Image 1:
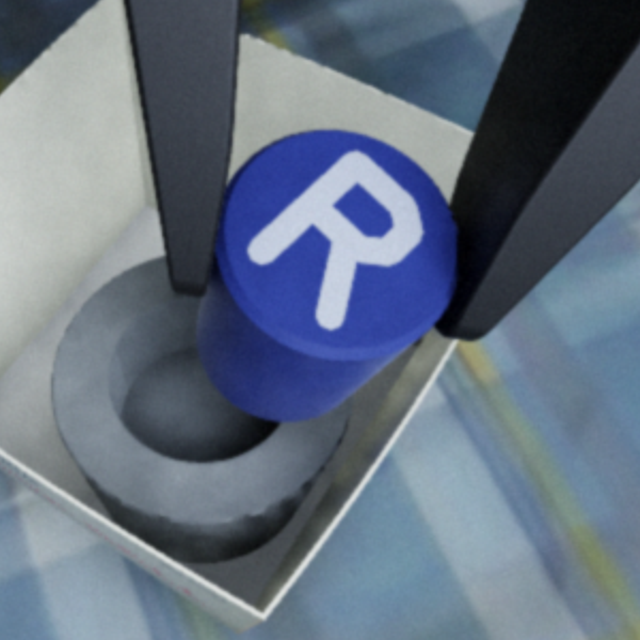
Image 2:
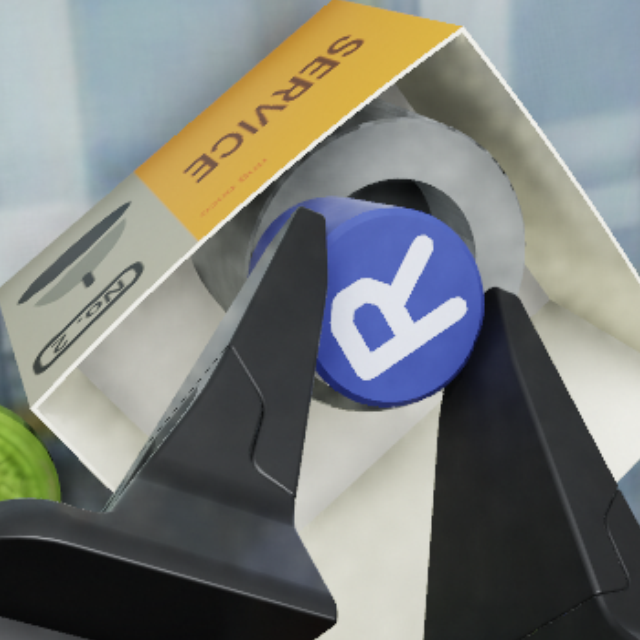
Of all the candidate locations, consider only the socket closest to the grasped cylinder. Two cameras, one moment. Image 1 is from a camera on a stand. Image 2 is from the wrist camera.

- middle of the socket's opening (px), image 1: (200, 375)
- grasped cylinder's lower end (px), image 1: (281, 340)
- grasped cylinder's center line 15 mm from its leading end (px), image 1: (307, 295)
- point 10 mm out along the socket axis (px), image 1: (200, 343)
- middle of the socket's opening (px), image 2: (392, 270)
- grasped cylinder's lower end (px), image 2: (329, 282)
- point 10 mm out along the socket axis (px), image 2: (417, 288)
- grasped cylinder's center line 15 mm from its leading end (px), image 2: (360, 295)
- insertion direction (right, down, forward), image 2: [-0.37, -0.27, 0.89]
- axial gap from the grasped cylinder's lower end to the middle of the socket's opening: 6 mm
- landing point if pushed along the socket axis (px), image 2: (318, 272)
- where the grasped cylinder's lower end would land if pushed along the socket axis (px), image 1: (276, 357)
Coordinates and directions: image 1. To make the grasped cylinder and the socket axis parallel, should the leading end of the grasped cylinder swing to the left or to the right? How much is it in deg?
7° right
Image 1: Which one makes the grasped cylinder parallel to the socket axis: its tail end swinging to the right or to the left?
left
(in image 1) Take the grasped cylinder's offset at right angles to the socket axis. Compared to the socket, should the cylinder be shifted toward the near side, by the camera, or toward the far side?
Toward the near side, 5 mm.
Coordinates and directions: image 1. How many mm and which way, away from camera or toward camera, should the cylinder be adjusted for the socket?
5 mm toward the camera.
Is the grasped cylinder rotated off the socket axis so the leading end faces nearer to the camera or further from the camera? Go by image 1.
further
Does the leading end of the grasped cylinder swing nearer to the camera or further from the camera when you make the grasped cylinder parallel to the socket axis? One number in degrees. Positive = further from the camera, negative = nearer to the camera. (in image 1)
-8
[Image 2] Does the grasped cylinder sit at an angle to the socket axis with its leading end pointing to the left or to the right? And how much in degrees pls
2° right
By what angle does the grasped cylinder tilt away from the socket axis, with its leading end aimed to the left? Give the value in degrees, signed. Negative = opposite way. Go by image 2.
-2
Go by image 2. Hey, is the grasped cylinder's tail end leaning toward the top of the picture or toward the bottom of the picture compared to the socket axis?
up
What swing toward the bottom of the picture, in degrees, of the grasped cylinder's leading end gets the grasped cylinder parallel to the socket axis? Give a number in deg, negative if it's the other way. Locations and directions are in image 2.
-10
